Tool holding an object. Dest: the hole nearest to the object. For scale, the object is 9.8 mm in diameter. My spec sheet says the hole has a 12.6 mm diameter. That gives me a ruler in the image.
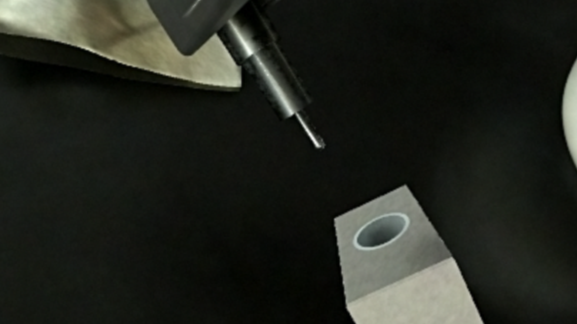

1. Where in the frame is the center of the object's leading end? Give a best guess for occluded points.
x=321, y=149
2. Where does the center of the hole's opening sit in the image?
x=380, y=230
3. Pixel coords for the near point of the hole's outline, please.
x=387, y=242
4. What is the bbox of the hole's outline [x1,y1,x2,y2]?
[357, 215, 405, 247]
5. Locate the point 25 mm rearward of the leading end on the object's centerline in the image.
x=251, y=38
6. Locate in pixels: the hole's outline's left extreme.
x=357, y=242
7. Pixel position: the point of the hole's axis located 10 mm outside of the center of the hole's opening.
x=363, y=196
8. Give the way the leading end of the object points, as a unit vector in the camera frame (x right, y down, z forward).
[0.52, 0.82, 0.24]
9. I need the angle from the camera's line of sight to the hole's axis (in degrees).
62°
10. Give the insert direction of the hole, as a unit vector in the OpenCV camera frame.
[0.44, 0.84, 0.32]
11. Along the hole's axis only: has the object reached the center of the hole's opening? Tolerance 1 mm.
No
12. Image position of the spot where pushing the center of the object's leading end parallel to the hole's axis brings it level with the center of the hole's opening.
x=375, y=252
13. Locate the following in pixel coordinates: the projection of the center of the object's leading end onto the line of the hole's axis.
x=332, y=134
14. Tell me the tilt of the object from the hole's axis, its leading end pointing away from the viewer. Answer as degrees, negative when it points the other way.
-4
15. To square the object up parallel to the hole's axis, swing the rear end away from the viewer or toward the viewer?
Toward
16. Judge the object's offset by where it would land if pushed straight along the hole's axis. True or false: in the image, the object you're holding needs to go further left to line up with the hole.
False
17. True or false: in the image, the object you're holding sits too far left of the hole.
True
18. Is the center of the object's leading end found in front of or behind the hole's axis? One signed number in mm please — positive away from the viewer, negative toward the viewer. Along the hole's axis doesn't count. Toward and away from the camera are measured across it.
-8
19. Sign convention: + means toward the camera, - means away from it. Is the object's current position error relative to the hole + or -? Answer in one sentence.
The error is +.
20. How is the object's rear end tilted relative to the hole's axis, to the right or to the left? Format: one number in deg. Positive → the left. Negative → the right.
5
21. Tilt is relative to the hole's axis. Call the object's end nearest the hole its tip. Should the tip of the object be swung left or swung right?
It should be swung left.
